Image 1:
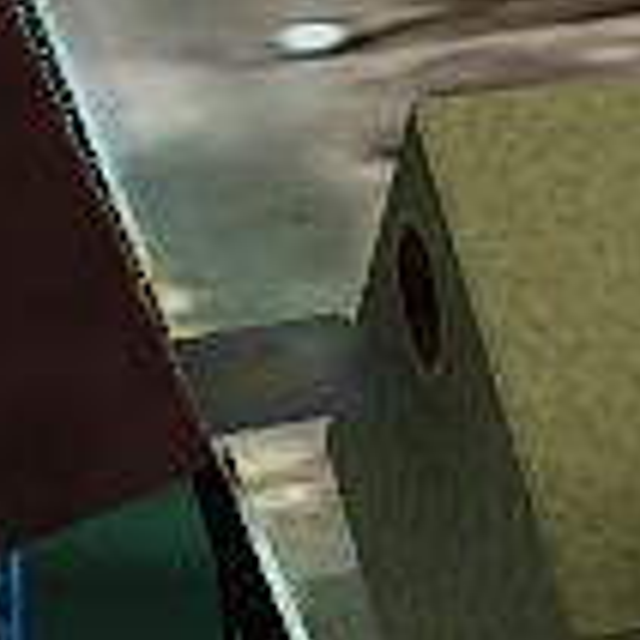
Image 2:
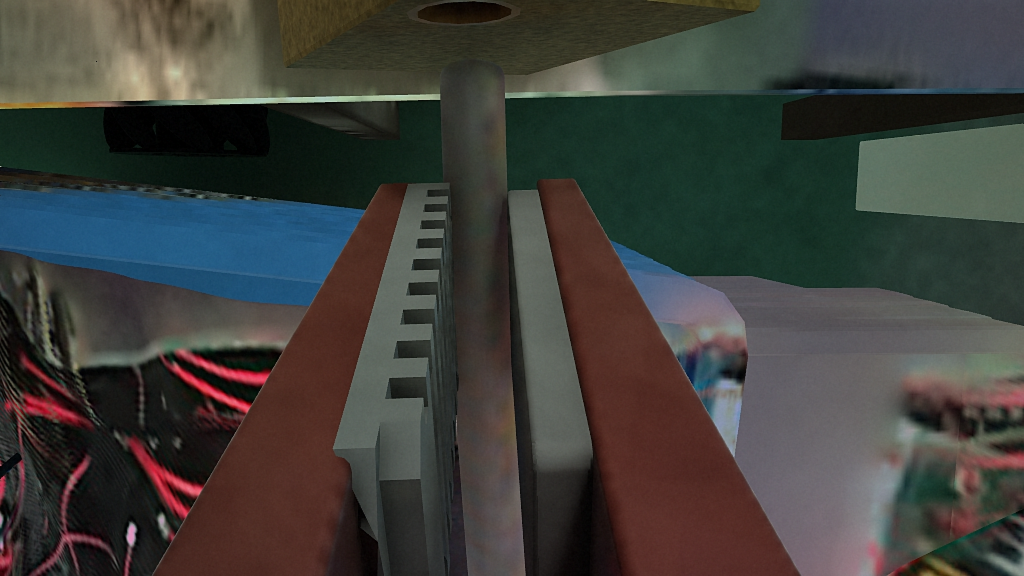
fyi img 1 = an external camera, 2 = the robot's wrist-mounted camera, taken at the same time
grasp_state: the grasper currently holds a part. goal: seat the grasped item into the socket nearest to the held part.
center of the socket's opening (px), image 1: (418, 296)
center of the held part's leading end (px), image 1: (367, 356)
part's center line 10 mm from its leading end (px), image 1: (210, 389)
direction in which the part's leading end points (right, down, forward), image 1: [0.94, -0.24, 0.25]
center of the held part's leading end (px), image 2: (470, 59)
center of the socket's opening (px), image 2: (464, 13)
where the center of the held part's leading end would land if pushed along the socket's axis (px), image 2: (468, 21)
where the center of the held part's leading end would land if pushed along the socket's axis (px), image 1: (419, 349)
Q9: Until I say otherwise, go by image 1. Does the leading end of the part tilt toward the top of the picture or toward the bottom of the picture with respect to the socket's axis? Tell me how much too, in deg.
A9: up, 4°
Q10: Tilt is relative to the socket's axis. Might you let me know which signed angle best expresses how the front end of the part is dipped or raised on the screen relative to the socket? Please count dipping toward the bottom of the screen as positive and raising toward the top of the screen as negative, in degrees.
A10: -4°
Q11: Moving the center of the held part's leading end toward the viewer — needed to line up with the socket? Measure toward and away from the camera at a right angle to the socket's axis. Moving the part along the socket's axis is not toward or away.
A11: yes
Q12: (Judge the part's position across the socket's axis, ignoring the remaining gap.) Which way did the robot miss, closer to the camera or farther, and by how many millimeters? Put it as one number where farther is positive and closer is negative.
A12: +1.6 mm
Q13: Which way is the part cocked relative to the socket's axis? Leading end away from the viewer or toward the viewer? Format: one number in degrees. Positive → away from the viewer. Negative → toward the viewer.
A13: -3
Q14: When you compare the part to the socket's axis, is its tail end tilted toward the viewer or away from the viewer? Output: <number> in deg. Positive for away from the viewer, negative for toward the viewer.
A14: 3
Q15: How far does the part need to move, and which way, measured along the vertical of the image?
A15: 3.3 mm toward the top
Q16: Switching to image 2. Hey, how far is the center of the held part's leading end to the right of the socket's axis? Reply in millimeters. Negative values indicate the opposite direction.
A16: 0.3
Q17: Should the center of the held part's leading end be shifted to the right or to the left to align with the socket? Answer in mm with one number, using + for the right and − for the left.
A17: -0.3
